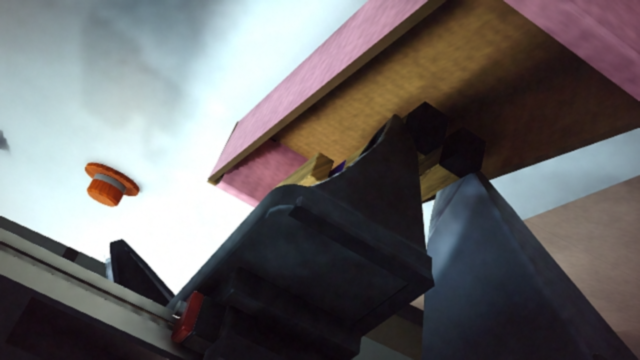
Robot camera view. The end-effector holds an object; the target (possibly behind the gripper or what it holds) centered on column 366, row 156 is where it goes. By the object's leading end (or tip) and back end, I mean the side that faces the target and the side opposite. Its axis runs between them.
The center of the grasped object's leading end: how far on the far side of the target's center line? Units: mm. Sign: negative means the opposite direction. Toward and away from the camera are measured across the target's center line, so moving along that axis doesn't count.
2.4
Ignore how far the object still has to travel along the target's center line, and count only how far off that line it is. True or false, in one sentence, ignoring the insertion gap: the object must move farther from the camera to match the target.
False, it must not move farther from the camera.
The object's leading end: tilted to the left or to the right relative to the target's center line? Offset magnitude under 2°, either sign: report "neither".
Left
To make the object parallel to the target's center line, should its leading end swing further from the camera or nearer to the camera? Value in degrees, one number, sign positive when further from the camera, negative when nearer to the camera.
-8
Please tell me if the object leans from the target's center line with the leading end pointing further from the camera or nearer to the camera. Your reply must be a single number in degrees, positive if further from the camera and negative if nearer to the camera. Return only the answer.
8
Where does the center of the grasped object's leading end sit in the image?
[354, 188]
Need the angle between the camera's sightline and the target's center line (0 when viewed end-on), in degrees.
63
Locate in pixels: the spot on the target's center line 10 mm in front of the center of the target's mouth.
[355, 184]
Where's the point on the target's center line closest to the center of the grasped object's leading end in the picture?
[355, 185]
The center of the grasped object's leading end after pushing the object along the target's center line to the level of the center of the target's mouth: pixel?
[365, 160]
